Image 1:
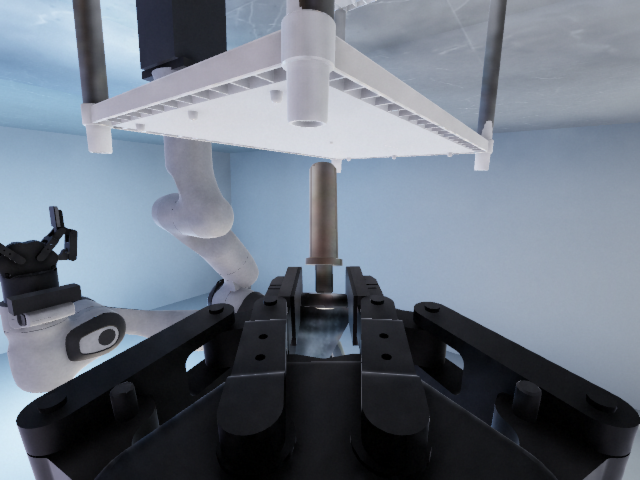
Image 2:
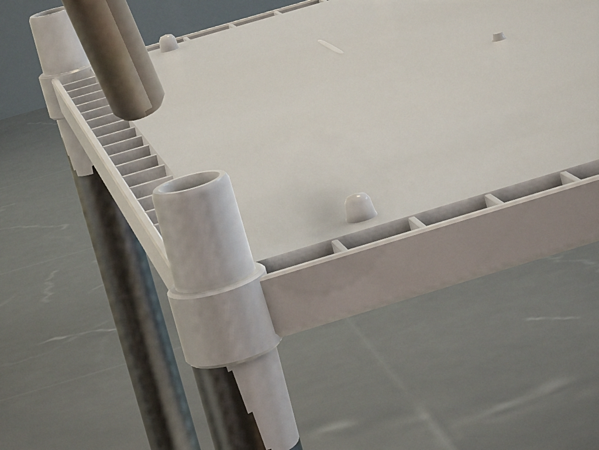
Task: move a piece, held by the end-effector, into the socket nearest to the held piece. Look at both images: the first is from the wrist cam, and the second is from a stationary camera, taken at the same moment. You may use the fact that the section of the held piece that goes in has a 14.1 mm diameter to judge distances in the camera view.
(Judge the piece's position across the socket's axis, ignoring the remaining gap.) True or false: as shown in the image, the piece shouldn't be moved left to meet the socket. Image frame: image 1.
False
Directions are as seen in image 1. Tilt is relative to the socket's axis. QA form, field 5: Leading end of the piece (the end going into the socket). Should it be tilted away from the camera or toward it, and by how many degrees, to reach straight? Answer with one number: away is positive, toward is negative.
-13°
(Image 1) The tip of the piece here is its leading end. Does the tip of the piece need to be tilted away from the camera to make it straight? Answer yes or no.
no
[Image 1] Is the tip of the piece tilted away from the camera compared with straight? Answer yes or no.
yes
